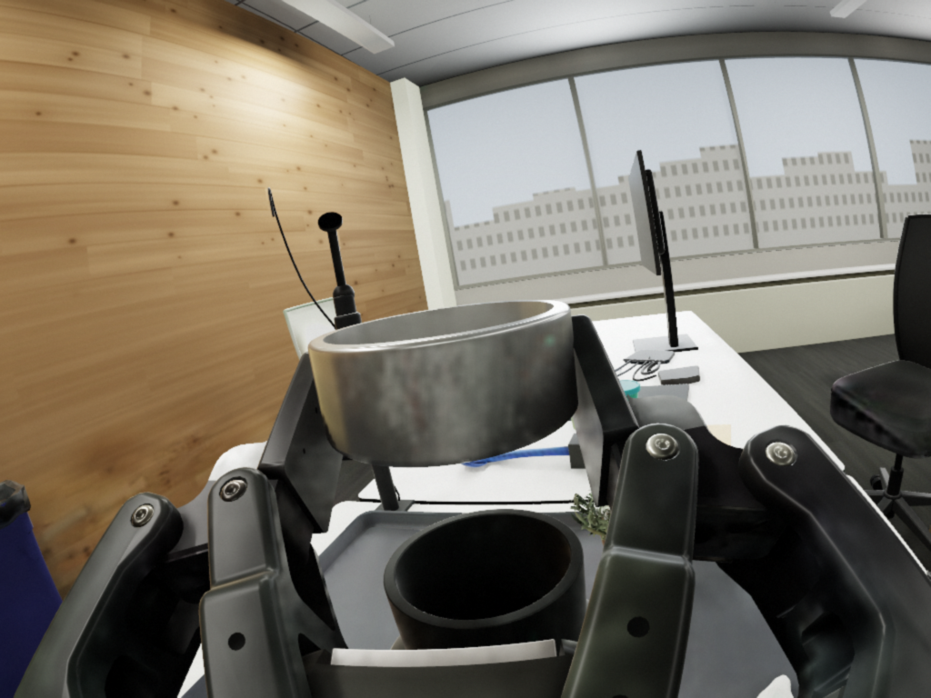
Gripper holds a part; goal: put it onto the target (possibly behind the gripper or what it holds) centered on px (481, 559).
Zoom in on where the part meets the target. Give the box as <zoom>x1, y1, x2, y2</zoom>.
<zoom>310, 258, 750, 698</zoom>
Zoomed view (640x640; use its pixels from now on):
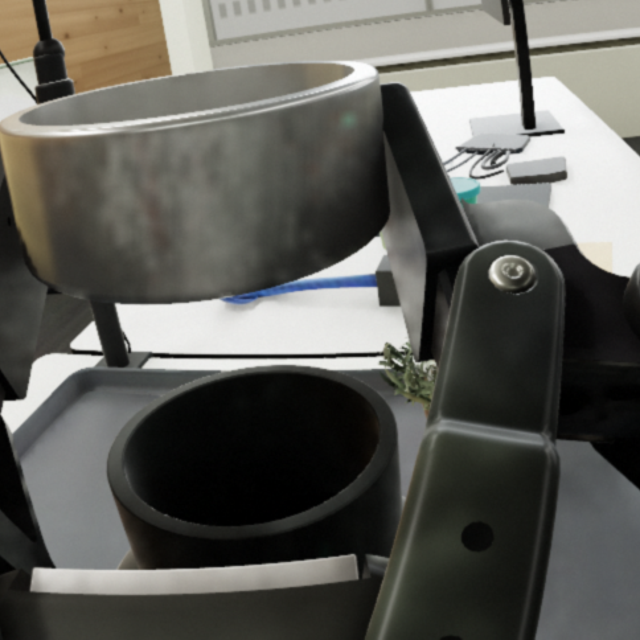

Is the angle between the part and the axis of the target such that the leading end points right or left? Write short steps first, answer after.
Leading end at (207, 229)
20 mm back along its center line: (188, 102)
If it were straight, that would be at (184, 102)
The difference has a component of 4.1 px right
At about 6.76 px/mm, that's 4.1 / 6.76 = 0.6 mm
Its back end leans asin(0.6 / 20) = 2° that way, so its leading end points left
=> left

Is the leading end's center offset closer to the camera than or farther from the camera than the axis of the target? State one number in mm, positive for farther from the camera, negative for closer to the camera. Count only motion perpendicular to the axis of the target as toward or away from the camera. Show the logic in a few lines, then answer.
Leading end at (207, 229), target at (249, 437)
Gap along the axis ≈ 35.4 mm
Pushed straight on, it lands at (243, 418)
Its miss has a component of 19.8 px farther from the camera
Scale that way ≈ 3.29 px/mm
Offset = 19.8 / 3.29 = 6.0 mm
=> +6.0
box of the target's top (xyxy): [106, 364, 398, 540]
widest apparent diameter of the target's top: 294 px
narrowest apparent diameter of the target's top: 171 px
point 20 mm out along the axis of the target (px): (229, 334)
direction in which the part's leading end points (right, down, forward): [0.14, 0.97, 0.18]
